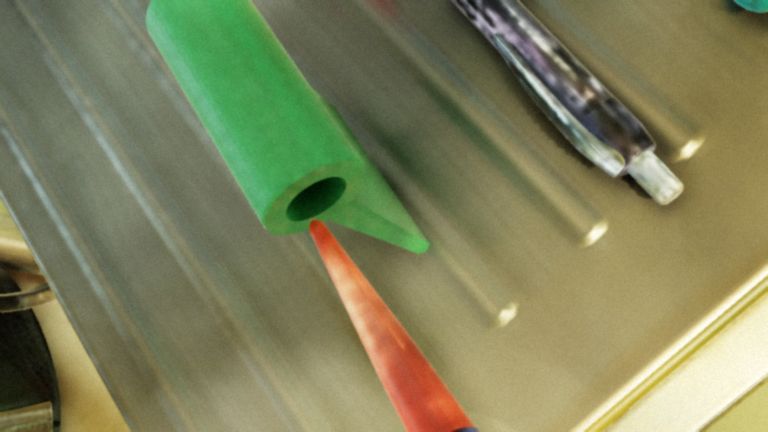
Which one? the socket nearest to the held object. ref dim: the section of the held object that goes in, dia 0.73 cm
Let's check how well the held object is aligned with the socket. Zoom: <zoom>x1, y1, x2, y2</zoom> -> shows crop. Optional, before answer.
<zoom>180, 120, 430, 370</zoom>
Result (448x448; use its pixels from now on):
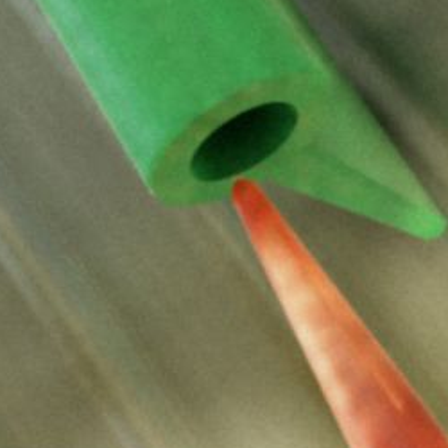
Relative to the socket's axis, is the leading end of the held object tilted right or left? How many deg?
0°
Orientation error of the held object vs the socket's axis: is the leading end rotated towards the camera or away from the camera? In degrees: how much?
22° away
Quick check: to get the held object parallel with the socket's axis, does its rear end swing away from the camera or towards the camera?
away
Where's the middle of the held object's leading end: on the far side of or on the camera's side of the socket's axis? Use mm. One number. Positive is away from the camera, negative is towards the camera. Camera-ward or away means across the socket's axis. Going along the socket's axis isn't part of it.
+2
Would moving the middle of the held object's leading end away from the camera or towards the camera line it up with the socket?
towards
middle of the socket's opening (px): (244,142)
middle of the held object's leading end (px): (233,174)
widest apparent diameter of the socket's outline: 123 px
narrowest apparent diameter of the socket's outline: 52 px
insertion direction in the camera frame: [-0.52, -0.77, 0.36]
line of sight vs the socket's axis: 65°
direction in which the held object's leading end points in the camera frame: [-0.44, -0.59, 0.68]
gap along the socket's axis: 1 mm
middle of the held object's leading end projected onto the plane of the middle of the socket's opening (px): (226,163)
